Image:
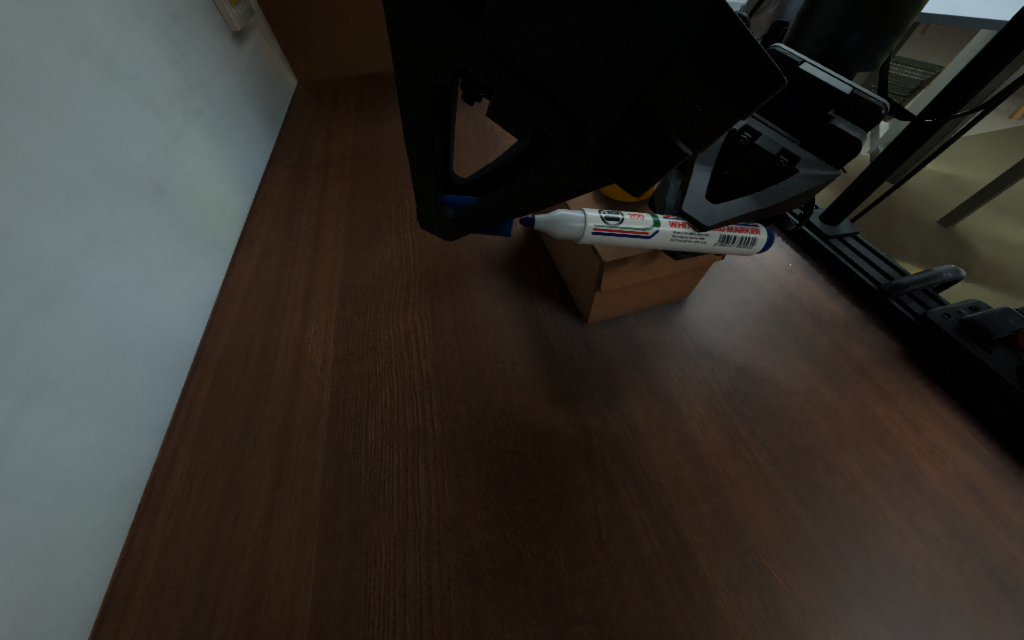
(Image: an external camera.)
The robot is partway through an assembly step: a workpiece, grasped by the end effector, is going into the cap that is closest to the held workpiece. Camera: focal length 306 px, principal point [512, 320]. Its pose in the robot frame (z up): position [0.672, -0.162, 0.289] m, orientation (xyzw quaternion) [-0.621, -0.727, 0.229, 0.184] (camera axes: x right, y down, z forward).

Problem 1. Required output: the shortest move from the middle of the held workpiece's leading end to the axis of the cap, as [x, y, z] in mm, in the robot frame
[-0.7, 0.0, 0.1]

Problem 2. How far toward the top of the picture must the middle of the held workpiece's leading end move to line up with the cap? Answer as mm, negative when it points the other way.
0.5

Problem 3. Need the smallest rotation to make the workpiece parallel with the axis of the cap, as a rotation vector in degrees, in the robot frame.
[7, 0, -10]

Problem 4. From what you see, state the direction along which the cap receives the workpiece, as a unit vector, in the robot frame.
[0.08, -1.00, 0.06]

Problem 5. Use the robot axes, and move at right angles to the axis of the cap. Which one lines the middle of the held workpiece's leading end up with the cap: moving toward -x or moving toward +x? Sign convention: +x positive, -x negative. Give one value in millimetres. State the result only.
-0.7

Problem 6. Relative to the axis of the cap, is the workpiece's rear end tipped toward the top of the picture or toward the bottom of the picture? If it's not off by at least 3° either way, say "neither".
neither

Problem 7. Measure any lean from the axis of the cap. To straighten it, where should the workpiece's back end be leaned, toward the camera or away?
It should be leaned toward the camera.
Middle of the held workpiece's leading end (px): [519, 221]
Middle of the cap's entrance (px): [512, 219]
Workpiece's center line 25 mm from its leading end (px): [573, 225]
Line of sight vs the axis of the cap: 88°
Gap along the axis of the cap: 2.9 mm
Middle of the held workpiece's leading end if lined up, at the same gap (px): [519, 219]
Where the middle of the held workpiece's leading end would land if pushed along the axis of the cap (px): [512, 220]
